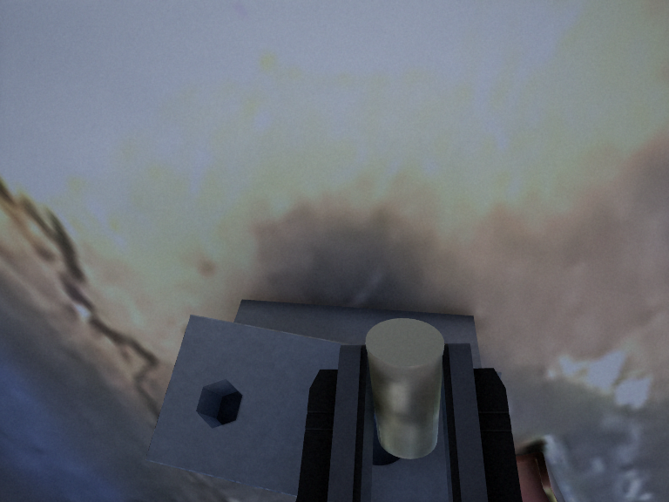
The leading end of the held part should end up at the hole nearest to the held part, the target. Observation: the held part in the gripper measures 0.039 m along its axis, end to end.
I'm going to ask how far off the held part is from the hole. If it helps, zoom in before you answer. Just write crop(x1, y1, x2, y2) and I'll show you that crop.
crop(270, 222, 550, 502)
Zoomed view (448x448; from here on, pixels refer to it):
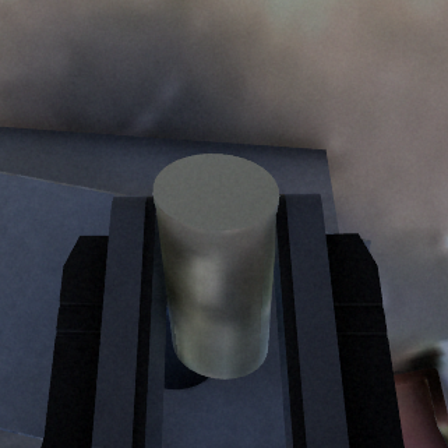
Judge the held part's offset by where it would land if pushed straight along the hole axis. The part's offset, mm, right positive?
10 mm
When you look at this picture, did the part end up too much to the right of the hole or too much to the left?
right
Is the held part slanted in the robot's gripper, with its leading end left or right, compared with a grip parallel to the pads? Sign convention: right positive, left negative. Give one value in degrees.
-2
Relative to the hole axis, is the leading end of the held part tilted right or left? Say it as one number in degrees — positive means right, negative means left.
-1
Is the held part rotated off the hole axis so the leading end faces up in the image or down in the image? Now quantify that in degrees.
down, 28°
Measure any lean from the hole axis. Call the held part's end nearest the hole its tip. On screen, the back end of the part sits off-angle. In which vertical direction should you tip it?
Down
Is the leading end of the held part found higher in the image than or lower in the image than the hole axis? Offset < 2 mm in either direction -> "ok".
lower
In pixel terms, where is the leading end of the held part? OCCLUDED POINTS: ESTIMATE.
[219, 344]
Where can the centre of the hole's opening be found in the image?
[172, 344]
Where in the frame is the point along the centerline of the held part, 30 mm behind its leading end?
[217, 231]
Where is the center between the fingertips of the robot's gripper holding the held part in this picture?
[218, 264]
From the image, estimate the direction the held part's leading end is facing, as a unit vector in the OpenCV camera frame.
[0.09, 0.77, 0.63]
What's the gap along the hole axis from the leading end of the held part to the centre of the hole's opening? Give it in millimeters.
Unclear from nearly end-on: roughly 32 to 53 mm. A side view would settle it.
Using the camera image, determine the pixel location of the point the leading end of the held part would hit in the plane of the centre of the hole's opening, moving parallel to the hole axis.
[221, 358]
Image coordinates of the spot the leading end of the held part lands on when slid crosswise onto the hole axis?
[161, 327]
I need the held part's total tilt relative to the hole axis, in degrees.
28°
